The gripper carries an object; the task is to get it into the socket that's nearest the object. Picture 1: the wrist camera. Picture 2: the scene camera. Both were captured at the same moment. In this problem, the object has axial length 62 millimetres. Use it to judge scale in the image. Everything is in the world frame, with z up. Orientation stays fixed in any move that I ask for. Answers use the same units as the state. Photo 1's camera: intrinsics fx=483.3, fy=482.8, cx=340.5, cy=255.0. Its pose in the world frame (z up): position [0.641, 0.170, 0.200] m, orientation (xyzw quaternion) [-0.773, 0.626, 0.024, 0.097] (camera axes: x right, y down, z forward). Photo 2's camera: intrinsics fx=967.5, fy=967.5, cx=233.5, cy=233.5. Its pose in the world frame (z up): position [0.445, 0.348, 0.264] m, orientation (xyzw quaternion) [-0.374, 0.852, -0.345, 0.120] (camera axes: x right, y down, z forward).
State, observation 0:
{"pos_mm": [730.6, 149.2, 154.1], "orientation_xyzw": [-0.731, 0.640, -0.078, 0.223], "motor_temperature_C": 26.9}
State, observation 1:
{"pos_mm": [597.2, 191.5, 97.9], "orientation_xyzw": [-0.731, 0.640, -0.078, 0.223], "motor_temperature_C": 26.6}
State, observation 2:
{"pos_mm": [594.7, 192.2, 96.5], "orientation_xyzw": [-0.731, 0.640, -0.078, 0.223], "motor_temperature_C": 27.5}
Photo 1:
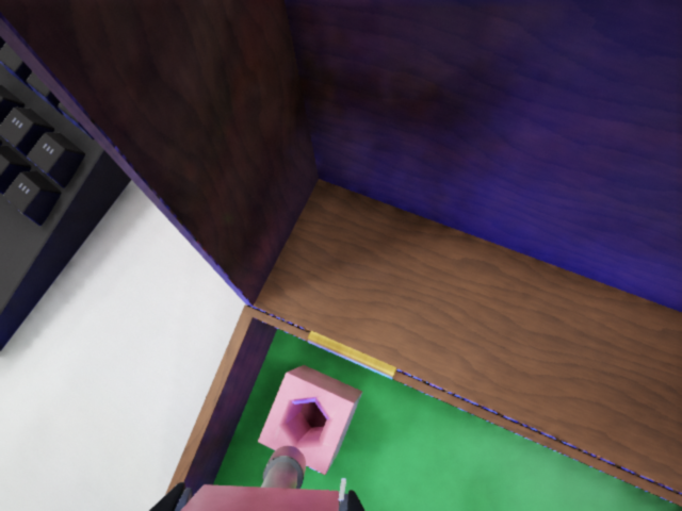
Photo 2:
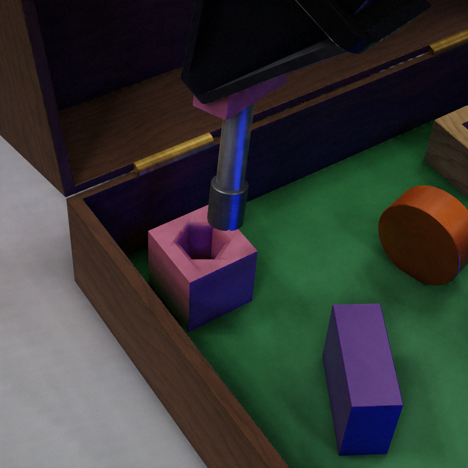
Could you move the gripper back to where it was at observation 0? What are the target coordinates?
[730.6, 149.2, 154.1]

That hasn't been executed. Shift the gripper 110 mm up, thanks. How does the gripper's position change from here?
[0.0, 0.0, 110.0]

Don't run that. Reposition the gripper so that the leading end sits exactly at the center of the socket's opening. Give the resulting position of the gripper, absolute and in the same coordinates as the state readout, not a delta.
[603.9, 192.6, 80.0]
